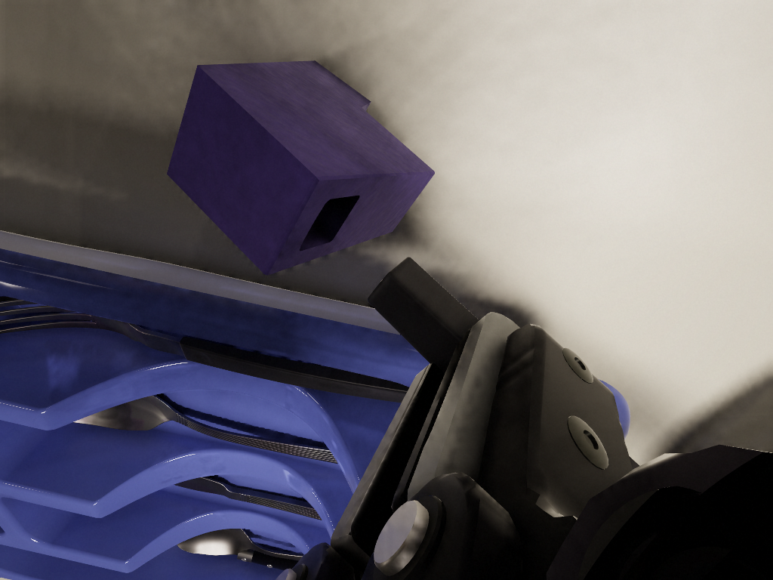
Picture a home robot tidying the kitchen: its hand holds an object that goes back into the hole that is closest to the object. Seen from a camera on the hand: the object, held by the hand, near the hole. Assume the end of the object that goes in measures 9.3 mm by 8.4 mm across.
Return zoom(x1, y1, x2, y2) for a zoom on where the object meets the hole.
zoom(280, 180, 490, 390)
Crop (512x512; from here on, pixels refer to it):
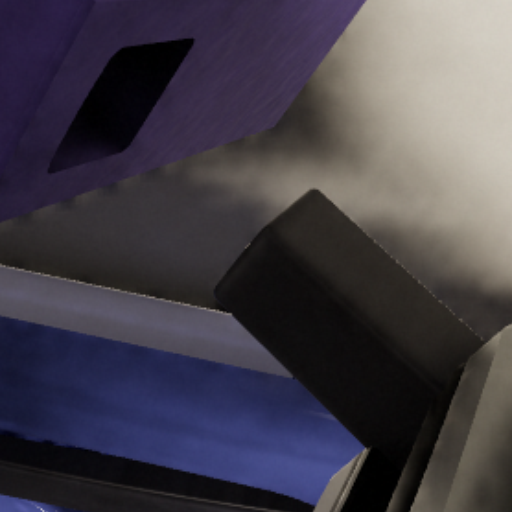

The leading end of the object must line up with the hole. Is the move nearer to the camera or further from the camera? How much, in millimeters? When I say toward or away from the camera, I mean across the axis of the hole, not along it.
Nearer, 5.4 mm

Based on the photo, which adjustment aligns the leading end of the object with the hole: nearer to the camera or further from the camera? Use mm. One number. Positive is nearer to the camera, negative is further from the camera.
5.4

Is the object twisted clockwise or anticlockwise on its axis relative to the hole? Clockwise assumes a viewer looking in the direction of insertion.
Anticlockwise

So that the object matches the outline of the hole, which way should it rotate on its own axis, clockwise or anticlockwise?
Clockwise

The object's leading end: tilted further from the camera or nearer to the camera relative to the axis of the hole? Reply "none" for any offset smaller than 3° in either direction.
Nearer

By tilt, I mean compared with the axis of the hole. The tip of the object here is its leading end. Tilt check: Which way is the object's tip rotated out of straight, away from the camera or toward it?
The tip is rotated 5° toward the camera.

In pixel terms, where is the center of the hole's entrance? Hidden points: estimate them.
(120, 105)

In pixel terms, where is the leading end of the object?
(261, 238)

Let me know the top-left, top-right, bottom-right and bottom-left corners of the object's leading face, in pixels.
(262, 226), (315, 181), (260, 249), (205, 296)

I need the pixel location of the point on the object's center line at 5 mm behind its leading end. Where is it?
(309, 284)

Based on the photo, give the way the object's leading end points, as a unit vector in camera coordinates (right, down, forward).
[-0.72, -0.69, 0.07]

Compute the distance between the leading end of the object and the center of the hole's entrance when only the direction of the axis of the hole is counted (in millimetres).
13.0 mm

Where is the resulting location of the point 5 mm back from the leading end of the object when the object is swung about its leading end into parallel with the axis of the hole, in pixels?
(309, 285)

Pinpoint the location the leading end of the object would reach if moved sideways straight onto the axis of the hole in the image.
(251, 230)

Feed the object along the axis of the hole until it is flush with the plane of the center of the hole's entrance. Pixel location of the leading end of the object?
(140, 123)
